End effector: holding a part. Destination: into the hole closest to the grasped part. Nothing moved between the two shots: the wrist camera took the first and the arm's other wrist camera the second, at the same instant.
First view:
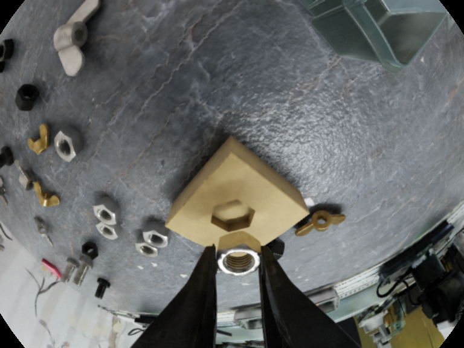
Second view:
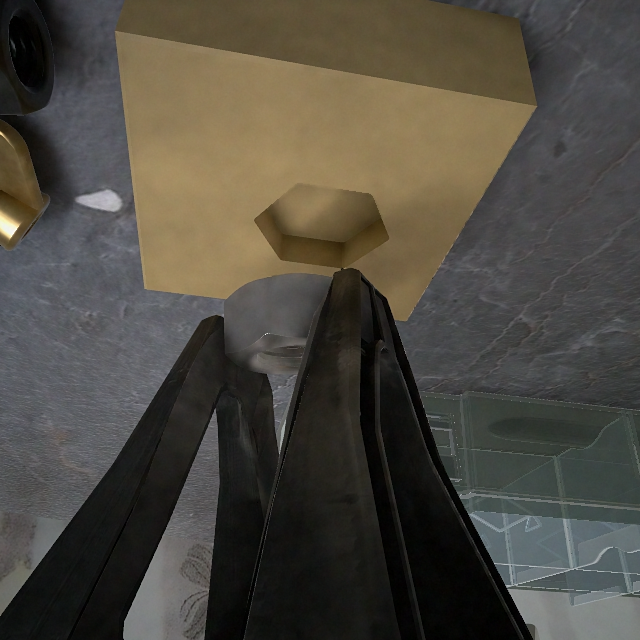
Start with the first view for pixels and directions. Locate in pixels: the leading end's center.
(238,247)

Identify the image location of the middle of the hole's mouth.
(232,217)

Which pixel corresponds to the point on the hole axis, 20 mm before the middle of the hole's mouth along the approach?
(232,242)

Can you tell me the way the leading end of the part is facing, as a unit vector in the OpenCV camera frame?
[-0.01, -0.34, 0.94]

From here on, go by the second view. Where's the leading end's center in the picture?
(292,296)

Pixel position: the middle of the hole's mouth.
(322,229)

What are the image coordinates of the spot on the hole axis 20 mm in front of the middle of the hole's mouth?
(319,307)

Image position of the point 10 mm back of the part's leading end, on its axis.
(295,344)

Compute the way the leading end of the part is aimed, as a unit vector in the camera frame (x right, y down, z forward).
[-0.07, -0.94, 0.34]

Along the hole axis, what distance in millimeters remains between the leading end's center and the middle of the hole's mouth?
19.6 mm

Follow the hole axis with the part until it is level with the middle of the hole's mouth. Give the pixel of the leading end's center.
(297,219)

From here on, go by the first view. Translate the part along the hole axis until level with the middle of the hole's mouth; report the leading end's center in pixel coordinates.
(237,223)

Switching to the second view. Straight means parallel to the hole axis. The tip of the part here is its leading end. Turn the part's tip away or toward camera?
away

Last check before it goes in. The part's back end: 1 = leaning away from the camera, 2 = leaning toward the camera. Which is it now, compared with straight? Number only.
1

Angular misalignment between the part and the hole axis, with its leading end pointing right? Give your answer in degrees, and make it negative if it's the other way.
-6.6

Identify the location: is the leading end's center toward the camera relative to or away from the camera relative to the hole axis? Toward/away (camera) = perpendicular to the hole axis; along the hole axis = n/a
Toward

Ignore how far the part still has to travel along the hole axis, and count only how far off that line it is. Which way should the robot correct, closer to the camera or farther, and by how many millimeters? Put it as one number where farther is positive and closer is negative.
+3.1 mm
